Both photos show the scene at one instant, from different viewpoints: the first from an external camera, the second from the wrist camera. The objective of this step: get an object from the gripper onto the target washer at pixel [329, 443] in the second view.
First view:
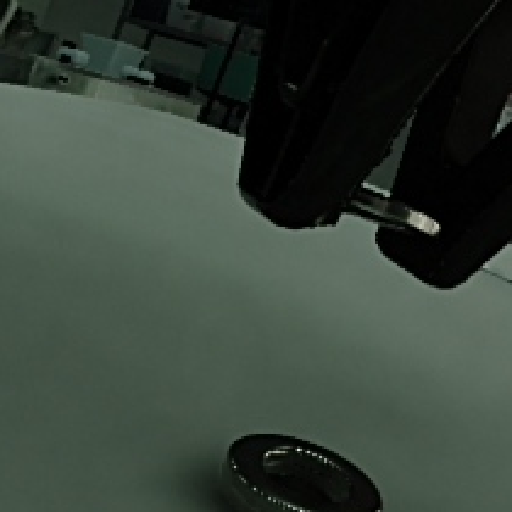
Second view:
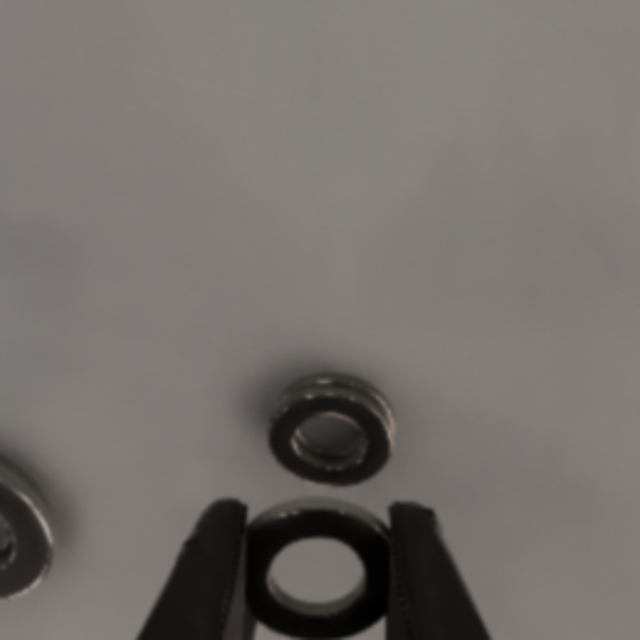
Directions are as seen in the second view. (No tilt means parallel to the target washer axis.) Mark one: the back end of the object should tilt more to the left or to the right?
left
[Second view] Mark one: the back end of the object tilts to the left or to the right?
right
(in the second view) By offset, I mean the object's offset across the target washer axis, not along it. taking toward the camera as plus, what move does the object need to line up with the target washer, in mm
-11.0 mm
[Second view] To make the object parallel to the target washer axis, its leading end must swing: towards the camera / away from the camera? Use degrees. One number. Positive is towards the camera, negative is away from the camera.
8
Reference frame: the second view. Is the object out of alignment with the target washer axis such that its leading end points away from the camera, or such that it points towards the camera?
away
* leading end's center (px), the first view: [359, 211]
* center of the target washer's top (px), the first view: [307, 473]
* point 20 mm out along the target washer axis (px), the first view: [371, 318]
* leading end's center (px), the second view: [317, 565]
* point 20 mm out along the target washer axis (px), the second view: [318, 557]
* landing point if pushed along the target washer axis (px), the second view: [333, 388]
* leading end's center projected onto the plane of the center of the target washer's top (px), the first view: [275, 427]
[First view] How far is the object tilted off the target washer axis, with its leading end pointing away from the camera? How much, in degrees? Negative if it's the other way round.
-9
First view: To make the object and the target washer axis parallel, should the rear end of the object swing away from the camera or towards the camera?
towards
